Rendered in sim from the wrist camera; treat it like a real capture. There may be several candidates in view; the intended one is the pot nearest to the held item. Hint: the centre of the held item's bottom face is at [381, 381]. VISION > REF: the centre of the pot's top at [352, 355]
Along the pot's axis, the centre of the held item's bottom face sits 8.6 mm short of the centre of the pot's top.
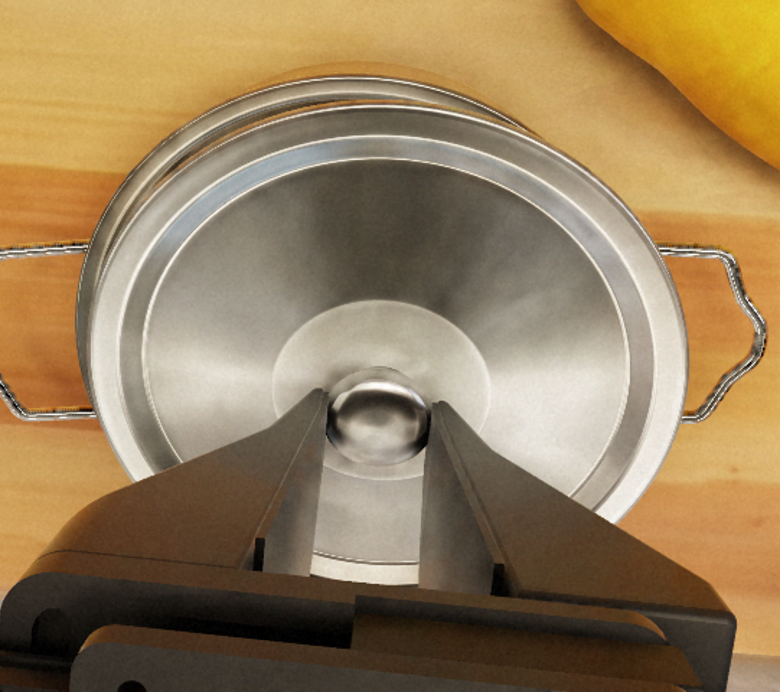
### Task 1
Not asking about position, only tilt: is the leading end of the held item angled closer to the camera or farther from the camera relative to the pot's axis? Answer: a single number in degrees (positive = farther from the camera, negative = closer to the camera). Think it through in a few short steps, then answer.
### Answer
If it were straight, the held item would be seen about 29° from end-on
It's seen about 34° from end-on
Its back end leans 34 - 29 = 5° farther from the camera, so its leading end points closer to the camera
Answer: -5
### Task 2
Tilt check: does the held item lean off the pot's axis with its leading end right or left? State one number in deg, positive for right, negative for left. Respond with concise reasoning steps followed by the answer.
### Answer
Leading end at [381, 381]
10 mm back along its center line: [378, 415]
If it were straight, that would be at [380, 411]
The difference has a component of 1.5 px left
At about 6.22 px/mm, that's 1.5 / 6.22 = 0.2 mm
Its back end leans asin(0.2 / 10) = 1° that way, so its leading end points right
Answer: +1
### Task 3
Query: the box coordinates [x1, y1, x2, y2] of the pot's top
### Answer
[74, 73, 639, 578]
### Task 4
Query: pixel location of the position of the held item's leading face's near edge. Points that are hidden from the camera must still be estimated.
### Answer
[399, 96]
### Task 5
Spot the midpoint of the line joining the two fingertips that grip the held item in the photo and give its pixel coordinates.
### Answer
[382, 432]
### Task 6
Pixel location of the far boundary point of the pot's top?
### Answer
[341, 578]
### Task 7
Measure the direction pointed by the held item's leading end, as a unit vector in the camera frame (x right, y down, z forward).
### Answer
[0.09, -0.53, 0.85]
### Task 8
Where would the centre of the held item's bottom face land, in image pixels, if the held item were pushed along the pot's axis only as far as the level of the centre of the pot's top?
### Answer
[382, 357]
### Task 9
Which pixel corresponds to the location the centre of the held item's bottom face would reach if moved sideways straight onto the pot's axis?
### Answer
[350, 379]
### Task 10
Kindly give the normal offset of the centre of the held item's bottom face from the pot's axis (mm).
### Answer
5.2 mm
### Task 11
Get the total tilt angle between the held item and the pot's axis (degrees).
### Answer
5 deg
